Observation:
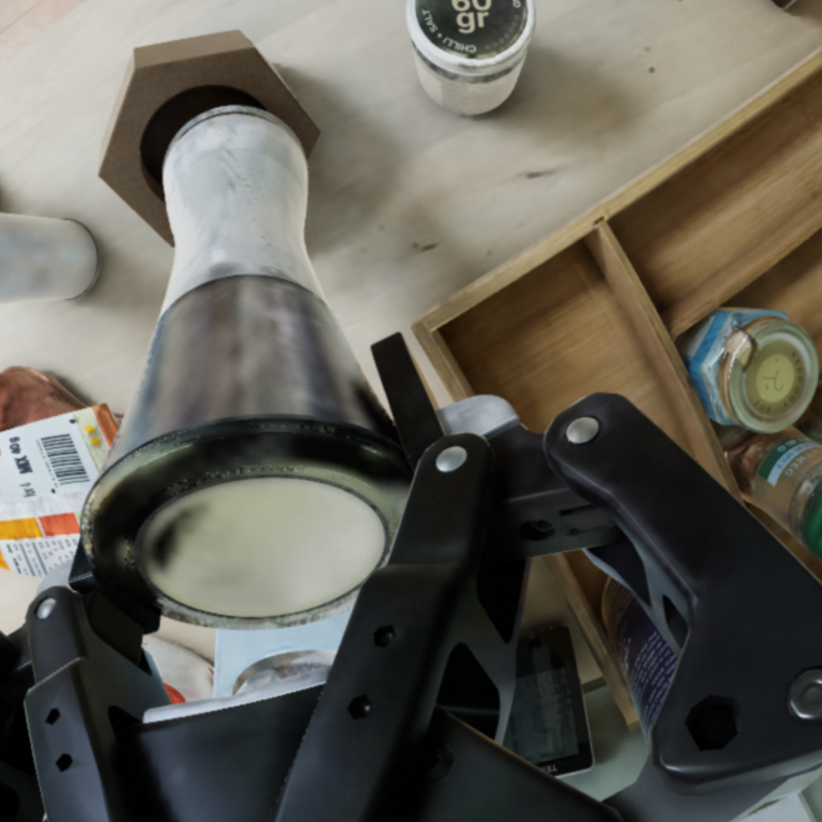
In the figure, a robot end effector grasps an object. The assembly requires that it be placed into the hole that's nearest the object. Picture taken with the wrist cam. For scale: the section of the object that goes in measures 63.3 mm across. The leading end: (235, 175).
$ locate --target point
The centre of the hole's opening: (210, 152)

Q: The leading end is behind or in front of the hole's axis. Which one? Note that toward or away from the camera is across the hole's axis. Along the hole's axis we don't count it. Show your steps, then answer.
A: Leading end at (235, 175), hole at (210, 152)
Gap along the axis ≈ 16.6 mm
Pushed straight in, it lands at (229, 161)
Its miss has a component of 14.4 px away from the viewer
Scale that way ≈ 2.0 px/mm
Offset = 14.4 / 2.0 = 7.2 mm
So: behind

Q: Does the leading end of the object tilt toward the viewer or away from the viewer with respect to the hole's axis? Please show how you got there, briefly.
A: If it were straight, the object would be seen about 26° from end-on
It's seen about 20° from end-on
Its rear end leans 26 - 20 = 6° toward the viewer, so its leading end points away from the viewer
So: away

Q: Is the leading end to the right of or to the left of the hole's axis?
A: right
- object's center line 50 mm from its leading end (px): (238, 223)
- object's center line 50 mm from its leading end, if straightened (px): (256, 230)
